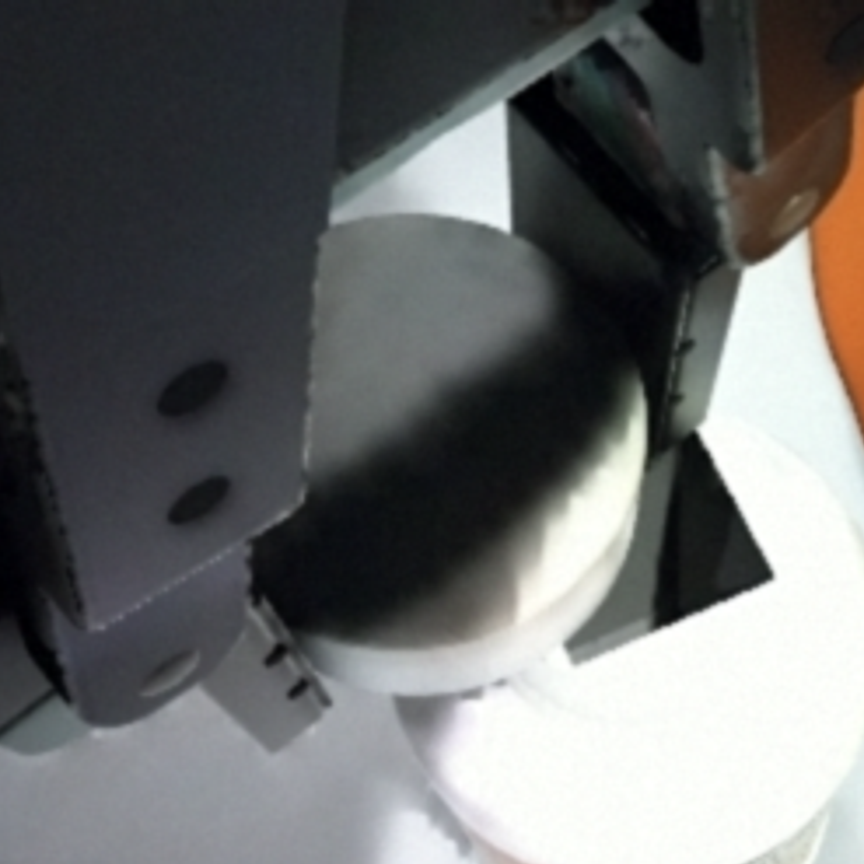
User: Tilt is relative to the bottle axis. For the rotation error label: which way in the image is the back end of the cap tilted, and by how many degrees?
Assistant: Right, 3.3°
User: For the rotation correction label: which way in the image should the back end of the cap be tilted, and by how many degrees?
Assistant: Left, 3.3°
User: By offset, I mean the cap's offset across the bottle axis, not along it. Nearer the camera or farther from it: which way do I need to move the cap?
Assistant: Nearer the camera.
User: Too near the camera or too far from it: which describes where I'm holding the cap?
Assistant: Too far from it.
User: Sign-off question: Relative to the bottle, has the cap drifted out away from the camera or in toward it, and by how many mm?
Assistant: Out away from the camera, 5.4 mm
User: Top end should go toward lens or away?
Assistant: away
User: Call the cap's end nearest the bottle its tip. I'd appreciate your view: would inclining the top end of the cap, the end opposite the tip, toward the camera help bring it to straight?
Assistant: No
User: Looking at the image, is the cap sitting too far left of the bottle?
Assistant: Yes
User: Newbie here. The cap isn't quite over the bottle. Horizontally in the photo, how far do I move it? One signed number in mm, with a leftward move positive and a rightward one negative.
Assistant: -18.1 mm
